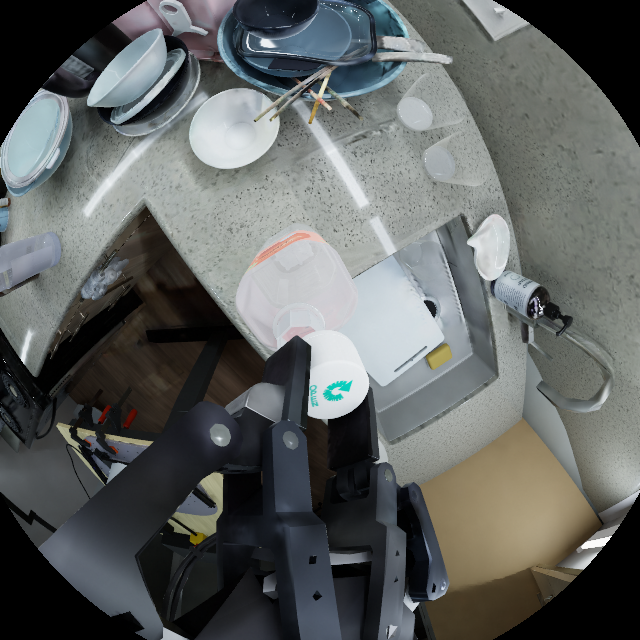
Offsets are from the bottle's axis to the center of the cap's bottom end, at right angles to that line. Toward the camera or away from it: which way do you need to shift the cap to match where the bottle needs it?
Away
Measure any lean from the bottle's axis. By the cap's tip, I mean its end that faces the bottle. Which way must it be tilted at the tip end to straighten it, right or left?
right
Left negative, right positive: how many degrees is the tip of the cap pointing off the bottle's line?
-5°
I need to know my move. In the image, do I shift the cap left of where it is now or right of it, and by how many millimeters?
Left of it, 8.7 mm
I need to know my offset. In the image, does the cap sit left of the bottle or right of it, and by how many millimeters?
Right of it, 8.7 mm
